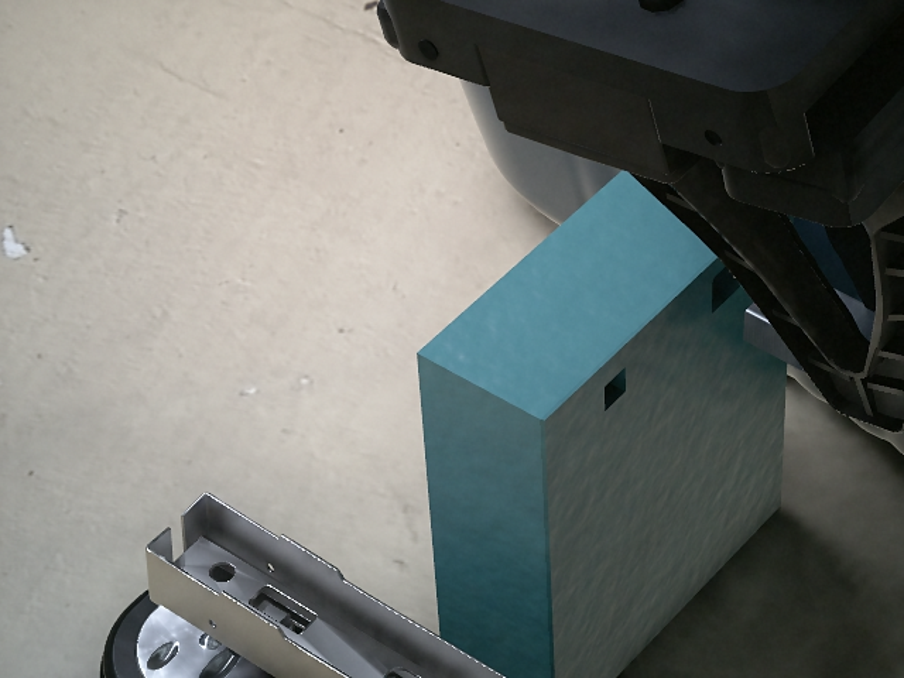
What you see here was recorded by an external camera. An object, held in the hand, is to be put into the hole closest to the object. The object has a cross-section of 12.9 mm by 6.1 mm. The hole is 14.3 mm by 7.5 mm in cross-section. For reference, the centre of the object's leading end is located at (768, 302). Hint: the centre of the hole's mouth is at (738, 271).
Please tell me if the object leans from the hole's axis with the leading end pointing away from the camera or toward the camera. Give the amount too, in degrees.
0°
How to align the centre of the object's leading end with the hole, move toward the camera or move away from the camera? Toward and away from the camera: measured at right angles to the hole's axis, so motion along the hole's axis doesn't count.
away
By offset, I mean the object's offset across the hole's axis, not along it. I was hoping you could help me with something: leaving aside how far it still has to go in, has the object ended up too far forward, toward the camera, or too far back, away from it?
forward
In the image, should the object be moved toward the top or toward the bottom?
Top
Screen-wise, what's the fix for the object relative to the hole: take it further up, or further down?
Take it further up on the screen.
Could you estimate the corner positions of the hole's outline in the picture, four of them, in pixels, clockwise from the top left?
(712, 279), (764, 229), (763, 264), (711, 313)
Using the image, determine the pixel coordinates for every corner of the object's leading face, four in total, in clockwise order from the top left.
(744, 310), (793, 265), (791, 294), (743, 339)
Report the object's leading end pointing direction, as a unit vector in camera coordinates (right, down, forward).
[-0.77, -0.43, 0.48]
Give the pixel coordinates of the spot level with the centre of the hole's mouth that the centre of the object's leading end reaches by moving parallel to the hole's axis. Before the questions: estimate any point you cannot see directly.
(709, 273)
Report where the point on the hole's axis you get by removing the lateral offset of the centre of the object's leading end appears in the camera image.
(796, 299)
